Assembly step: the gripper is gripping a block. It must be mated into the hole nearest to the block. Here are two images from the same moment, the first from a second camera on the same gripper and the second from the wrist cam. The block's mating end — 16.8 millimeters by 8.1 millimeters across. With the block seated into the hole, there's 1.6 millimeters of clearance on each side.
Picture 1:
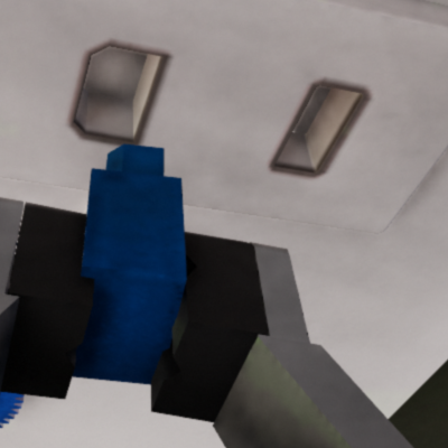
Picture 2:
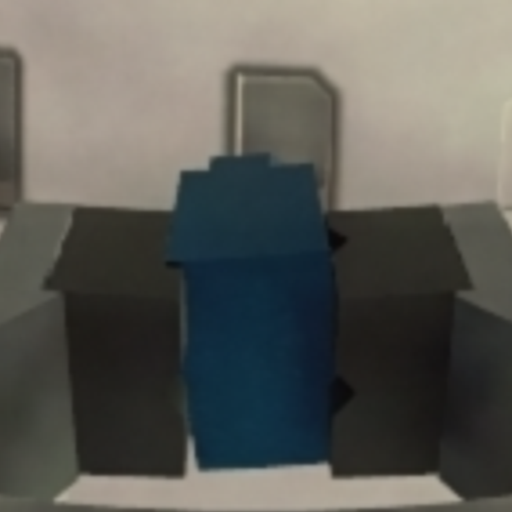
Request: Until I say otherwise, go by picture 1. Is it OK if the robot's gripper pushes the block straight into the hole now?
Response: Not yet. Tilt the block's back end 2° right and 6° away from the camera, pivoting on its leading end. Turn it 6° clockwise, as seen from its back end. Move the block 2.0 mm left. Then guide it straight in.

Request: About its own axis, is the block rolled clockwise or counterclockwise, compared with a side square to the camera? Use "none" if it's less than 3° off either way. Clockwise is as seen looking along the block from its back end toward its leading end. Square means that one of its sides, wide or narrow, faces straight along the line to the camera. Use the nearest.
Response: clockwise

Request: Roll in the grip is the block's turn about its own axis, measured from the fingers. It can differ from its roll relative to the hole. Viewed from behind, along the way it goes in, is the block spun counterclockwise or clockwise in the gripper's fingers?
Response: counterclockwise

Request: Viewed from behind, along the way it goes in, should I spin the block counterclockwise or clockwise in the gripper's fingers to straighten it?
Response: clockwise

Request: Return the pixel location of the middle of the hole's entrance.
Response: [115, 96]

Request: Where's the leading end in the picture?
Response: [129, 188]

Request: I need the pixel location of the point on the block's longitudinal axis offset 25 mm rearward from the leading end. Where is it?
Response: [124, 323]

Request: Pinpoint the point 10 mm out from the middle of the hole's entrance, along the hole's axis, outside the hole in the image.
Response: [115, 137]

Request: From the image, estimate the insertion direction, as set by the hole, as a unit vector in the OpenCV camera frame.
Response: [-0.02, -0.69, 0.73]

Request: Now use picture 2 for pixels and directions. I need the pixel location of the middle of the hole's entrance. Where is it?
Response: [283, 155]

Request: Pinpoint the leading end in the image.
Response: [257, 228]

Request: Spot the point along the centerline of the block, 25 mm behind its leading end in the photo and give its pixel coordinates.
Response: [261, 365]

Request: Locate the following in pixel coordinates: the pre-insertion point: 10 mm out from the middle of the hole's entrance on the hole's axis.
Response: [280, 182]

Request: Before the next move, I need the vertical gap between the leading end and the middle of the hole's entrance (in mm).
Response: 21.8 mm

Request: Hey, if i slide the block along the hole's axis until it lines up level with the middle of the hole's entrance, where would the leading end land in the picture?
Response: [267, 163]

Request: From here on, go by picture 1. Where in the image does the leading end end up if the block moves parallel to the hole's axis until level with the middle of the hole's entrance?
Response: [127, 93]
